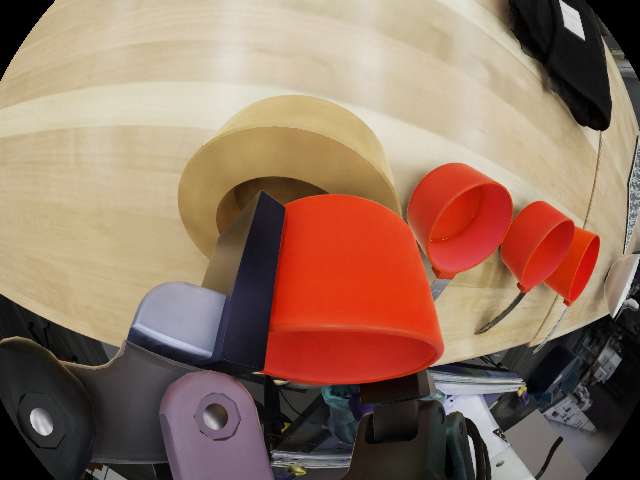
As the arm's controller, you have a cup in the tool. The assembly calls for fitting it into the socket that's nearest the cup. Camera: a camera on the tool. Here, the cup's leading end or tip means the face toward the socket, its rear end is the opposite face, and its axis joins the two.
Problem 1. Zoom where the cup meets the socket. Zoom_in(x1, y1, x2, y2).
zoom_in(130, 110, 500, 480)
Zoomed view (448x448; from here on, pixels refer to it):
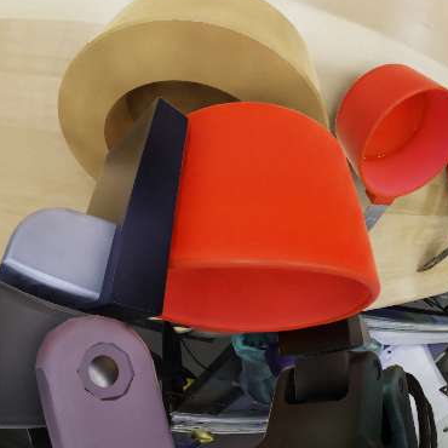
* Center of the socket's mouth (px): (185, 153)
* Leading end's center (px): (247, 175)
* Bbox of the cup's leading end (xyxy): [153, 98, 341, 222]
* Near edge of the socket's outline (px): (189, 80)
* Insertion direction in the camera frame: [0.08, -0.74, 0.67]
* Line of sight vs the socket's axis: 48 degrees
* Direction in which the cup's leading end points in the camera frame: [0.05, -0.74, 0.67]
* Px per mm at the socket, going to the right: 3.2
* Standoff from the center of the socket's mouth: 11.6 mm
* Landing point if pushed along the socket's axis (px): (248, 143)
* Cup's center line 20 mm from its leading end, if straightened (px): (242, 244)

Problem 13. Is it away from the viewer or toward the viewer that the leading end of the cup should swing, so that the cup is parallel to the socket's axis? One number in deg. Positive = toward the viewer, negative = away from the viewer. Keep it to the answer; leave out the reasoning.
0

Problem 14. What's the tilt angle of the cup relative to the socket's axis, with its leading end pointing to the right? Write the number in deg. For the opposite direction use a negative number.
-1

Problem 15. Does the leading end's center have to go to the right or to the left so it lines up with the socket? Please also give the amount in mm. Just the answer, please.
17.9 mm left

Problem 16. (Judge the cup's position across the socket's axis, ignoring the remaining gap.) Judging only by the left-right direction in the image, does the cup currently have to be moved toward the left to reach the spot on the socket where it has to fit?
Yes

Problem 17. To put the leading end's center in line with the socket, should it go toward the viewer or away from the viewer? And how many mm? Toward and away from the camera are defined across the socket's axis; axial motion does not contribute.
8.2 mm away

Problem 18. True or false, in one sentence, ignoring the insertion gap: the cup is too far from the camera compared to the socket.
False, it is not too far from the camera.
